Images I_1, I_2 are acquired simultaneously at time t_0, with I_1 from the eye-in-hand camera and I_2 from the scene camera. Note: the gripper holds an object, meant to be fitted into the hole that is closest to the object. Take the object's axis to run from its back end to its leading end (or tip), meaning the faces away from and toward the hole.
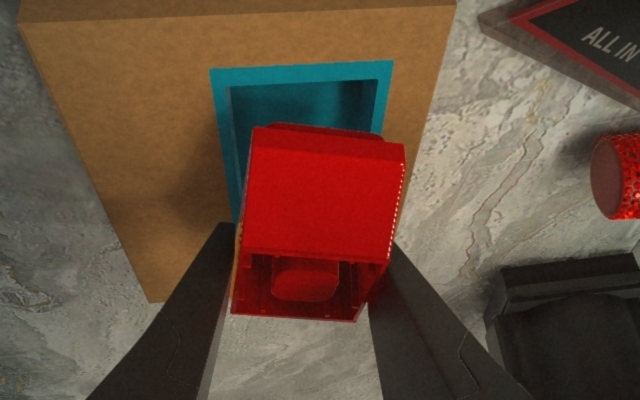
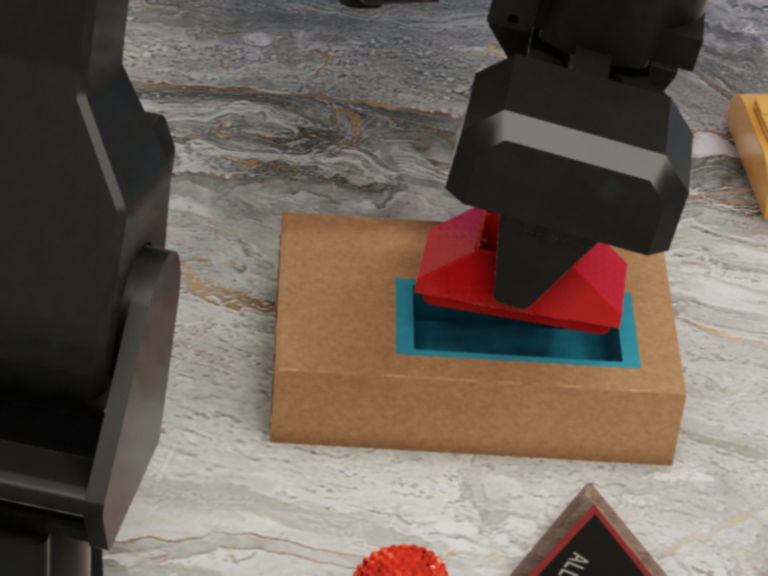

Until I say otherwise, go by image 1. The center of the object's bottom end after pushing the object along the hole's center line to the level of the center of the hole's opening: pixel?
(301, 171)
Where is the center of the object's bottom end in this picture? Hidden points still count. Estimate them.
(305, 203)
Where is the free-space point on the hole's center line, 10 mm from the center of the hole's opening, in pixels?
(304, 203)
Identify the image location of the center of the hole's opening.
(301, 170)
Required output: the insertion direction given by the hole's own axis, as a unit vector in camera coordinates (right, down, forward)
[-0.10, -0.84, 0.54]
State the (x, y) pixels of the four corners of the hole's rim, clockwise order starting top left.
(224, 86), (378, 78), (355, 229), (245, 237)
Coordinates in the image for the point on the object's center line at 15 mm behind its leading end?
(304, 255)
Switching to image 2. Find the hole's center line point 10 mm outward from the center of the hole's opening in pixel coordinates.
(519, 297)
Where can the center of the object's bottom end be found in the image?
(518, 298)
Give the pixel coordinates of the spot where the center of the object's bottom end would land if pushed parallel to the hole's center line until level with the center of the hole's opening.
(515, 322)
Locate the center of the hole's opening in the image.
(516, 322)
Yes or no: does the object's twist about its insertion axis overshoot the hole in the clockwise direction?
Yes
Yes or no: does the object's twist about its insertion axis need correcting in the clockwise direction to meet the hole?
No
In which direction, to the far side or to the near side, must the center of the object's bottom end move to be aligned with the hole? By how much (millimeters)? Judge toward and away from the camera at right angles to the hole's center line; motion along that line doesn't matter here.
0.2 mm to the far side
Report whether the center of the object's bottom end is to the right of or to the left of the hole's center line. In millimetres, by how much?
0.3 mm left
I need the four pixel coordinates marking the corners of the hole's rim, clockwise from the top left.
(412, 284), (614, 296), (622, 361), (414, 349)
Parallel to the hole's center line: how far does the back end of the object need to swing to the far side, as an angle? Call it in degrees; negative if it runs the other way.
-5
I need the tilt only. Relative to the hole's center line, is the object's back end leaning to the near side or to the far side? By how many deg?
5 degrees to the far side
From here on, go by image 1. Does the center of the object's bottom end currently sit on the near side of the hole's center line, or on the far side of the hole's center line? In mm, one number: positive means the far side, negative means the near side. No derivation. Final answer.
0.3
